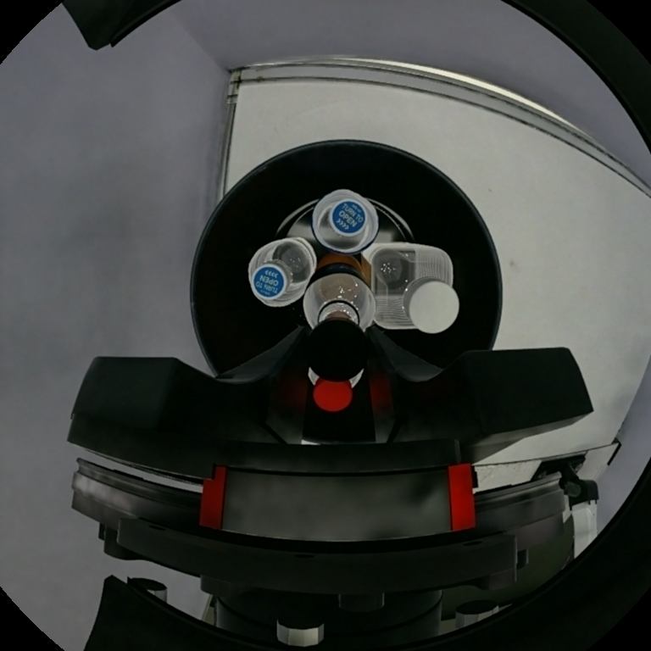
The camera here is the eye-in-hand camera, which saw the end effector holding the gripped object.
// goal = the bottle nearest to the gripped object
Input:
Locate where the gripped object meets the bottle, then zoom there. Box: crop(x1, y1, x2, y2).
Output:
crop(270, 270, 400, 400)
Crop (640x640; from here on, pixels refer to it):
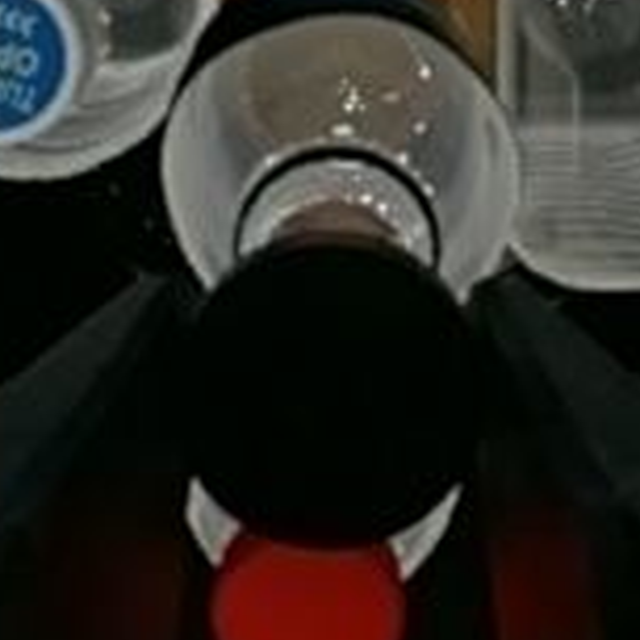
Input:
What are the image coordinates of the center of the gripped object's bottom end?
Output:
(330, 377)
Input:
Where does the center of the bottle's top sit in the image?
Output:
(334, 276)
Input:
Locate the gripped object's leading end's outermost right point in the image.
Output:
(480, 386)
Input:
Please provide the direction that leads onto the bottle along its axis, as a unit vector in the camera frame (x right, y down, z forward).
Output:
[0.06, -0.31, 0.95]
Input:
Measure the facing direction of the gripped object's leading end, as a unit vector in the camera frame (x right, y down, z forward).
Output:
[0.06, -0.15, 0.99]
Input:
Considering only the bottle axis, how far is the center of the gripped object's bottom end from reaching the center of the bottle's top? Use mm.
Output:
55 mm
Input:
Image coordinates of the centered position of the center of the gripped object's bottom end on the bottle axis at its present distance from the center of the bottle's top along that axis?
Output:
(323, 445)
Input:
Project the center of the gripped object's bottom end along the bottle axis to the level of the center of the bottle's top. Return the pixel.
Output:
(339, 223)
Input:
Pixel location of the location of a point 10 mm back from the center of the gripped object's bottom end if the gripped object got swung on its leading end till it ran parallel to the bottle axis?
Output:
(327, 417)
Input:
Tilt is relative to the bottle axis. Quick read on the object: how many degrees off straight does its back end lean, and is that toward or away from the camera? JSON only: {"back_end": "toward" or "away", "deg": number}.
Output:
{"back_end": "toward", "deg": 10}
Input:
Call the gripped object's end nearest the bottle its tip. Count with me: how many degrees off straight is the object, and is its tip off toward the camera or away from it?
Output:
10 degrees, away from the camera.
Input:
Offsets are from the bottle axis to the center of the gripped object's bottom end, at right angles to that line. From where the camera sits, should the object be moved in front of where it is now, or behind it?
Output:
behind
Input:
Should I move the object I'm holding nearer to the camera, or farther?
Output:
I should move it farther.
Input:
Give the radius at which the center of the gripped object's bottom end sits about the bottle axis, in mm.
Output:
8
